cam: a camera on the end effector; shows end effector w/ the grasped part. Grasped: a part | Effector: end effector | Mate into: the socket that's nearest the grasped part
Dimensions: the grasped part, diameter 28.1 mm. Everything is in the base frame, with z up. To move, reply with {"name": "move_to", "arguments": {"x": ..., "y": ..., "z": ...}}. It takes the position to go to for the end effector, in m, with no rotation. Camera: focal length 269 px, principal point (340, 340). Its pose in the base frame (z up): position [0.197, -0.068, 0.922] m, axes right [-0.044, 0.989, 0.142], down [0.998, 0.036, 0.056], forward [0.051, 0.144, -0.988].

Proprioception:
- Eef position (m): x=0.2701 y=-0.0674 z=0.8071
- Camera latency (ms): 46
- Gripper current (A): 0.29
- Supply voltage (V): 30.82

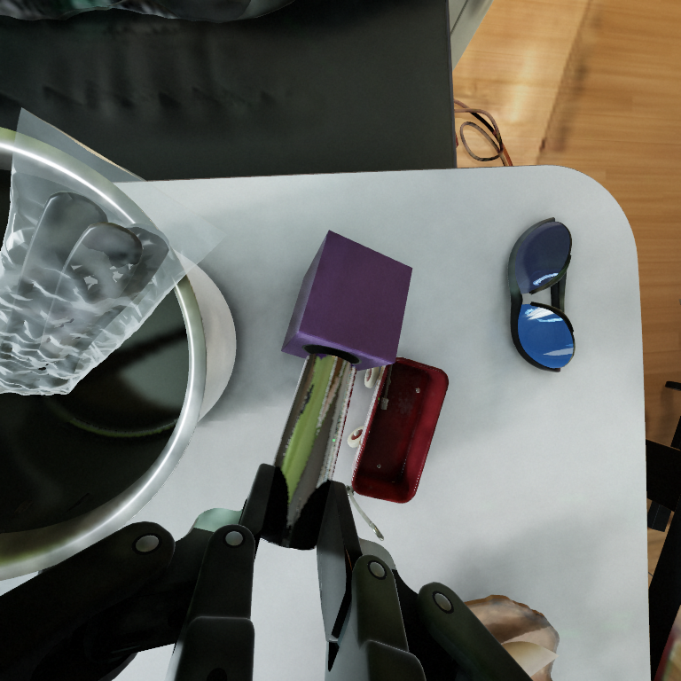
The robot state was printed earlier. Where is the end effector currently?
x=0.2701 y=-0.0674 z=0.8071
